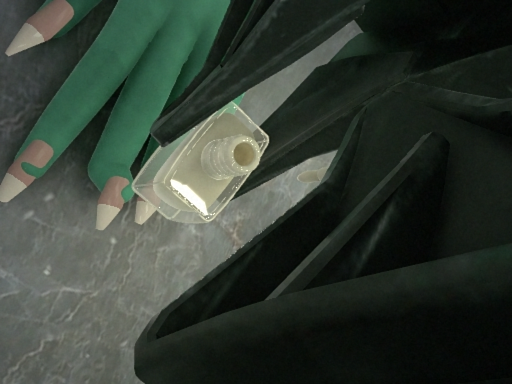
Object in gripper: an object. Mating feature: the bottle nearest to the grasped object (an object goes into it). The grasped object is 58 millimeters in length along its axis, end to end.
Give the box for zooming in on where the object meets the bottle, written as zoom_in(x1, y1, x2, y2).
zoom_in(200, 130, 360, 290)
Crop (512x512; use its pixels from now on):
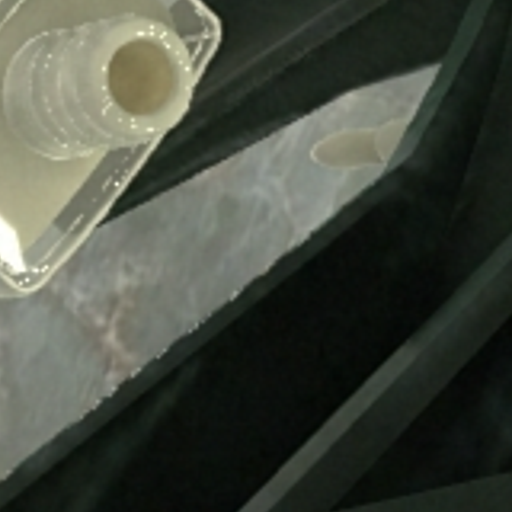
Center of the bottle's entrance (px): [143, 76]
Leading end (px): [322, 152]
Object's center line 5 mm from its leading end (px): [356, 148]
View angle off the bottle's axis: 33°
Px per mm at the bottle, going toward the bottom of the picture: 11.5
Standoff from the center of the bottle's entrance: 11.5 mm
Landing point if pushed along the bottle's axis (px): [245, 163]
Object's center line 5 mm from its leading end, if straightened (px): [359, 147]

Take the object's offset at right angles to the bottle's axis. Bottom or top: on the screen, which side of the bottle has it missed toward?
bottom

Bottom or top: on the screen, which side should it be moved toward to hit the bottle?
top

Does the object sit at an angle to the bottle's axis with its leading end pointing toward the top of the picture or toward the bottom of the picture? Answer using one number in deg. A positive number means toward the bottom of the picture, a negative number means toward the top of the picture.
0

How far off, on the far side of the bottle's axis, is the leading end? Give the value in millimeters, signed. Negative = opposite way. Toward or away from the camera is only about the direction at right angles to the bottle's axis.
+9.0

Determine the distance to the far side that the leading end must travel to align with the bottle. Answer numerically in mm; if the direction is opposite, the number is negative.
-9.0

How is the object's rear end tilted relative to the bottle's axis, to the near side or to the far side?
Near side
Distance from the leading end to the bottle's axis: 12.8 mm
